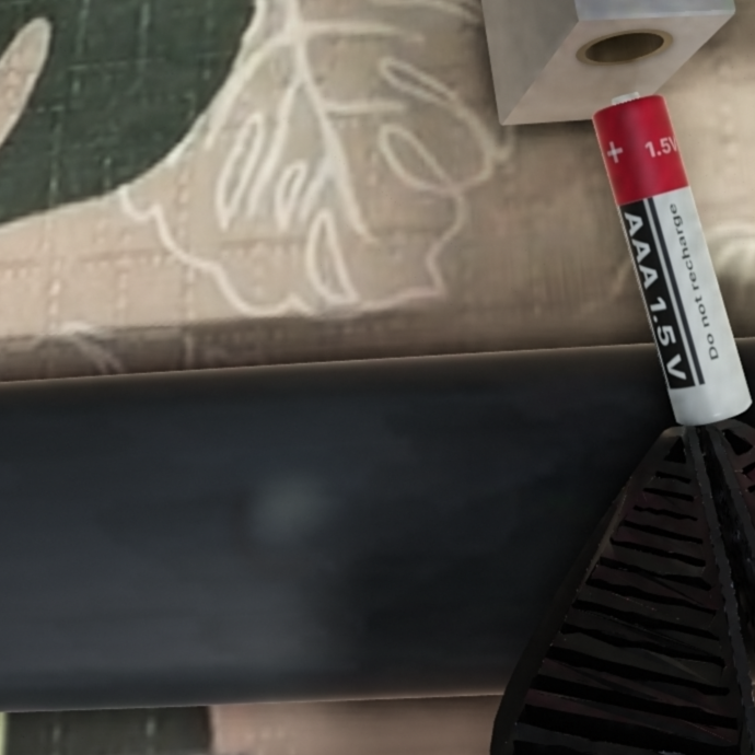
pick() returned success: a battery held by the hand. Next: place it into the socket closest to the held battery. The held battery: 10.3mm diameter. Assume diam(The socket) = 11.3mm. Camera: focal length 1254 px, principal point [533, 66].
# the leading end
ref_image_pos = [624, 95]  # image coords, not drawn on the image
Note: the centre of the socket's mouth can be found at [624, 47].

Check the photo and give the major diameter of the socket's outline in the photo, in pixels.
80 px
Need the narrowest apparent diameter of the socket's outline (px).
26 px
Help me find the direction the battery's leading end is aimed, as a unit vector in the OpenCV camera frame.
[-0.26, -0.96, 0.11]
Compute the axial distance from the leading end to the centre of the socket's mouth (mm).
8.1 mm
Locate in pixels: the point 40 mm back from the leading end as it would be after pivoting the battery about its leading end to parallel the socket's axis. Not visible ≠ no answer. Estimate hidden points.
[679, 393]
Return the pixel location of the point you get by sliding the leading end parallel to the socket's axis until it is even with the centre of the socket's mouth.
[614, 41]
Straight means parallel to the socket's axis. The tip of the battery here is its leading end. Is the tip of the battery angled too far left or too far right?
Too far left
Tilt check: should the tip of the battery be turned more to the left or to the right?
right
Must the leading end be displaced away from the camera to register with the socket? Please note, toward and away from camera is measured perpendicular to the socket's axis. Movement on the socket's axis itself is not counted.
Yes
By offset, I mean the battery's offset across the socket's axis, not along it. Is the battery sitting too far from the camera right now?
No
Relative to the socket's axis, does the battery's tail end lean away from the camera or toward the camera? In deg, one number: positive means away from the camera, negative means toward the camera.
13
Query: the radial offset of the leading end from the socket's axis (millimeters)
3.8 mm
